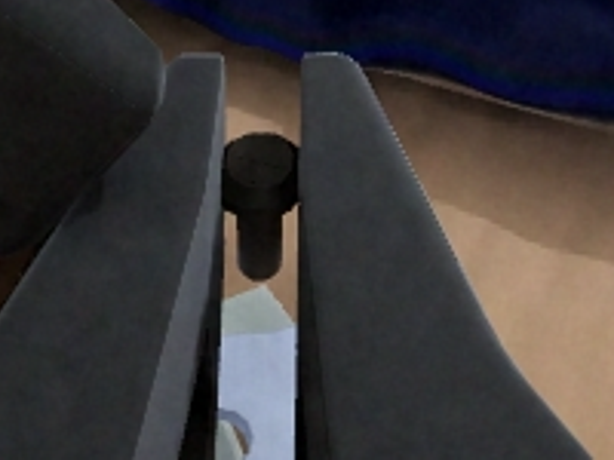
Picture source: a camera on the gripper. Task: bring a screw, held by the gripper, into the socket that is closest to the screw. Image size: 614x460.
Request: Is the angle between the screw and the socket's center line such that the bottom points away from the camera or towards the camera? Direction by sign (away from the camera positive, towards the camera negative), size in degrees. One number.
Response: 2

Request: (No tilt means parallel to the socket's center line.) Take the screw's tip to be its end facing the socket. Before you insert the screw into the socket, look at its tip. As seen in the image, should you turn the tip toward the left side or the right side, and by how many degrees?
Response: The left side, 8 degrees

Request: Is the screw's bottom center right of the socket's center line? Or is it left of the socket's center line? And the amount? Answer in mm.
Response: 0.0 mm

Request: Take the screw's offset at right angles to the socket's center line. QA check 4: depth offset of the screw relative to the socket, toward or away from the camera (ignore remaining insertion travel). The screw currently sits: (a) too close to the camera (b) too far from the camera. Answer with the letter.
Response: a

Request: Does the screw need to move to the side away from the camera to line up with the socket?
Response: Yes

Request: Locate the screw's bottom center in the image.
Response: (259, 266)

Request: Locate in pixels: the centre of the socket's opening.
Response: (220, 437)

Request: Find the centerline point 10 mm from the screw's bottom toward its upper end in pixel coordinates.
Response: (259, 158)

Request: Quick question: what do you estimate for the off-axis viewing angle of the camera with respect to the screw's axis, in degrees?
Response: 35

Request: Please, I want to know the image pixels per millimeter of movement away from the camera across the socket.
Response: 13.8

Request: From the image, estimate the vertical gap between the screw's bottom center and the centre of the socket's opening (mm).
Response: 22.4

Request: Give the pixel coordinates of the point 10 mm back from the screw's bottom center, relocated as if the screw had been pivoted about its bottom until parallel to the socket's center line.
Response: (284, 159)
